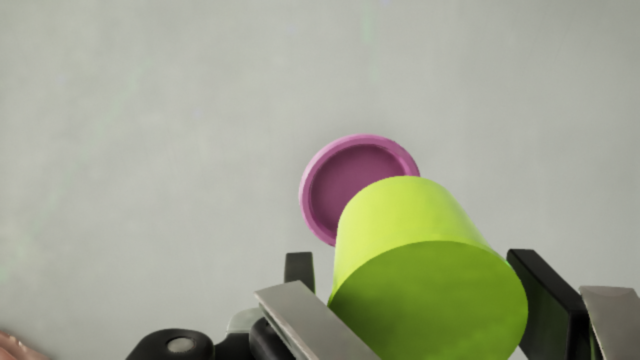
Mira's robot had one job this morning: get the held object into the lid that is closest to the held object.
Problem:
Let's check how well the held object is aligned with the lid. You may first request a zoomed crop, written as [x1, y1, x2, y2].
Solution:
[270, 60, 570, 360]
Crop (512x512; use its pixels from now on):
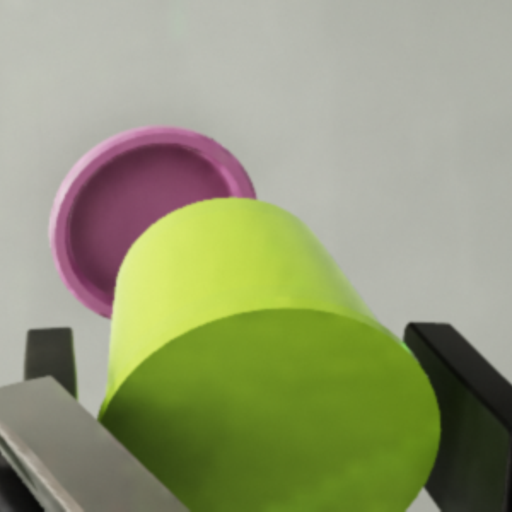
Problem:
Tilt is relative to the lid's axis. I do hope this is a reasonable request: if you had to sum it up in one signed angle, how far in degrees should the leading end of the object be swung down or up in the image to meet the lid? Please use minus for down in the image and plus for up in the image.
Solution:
-10°
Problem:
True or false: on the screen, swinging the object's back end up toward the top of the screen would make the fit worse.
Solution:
False
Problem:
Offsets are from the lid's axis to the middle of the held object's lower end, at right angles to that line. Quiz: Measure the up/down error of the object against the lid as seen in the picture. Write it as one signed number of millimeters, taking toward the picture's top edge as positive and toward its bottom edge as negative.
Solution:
+6.9 mm
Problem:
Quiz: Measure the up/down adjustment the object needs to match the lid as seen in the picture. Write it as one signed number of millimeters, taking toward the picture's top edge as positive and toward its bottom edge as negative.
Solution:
-6.9 mm
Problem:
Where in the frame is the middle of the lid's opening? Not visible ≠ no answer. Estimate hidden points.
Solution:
(156, 228)
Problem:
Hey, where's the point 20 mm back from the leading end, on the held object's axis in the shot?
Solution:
(243, 346)
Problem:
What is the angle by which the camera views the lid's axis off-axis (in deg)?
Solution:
19
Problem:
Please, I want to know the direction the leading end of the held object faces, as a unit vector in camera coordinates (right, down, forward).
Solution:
[-0.06, -0.40, 0.91]
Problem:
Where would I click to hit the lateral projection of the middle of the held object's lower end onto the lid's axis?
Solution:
(228, 323)
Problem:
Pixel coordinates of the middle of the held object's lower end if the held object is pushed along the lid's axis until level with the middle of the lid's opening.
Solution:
(150, 200)
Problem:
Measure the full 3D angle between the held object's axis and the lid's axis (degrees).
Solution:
11
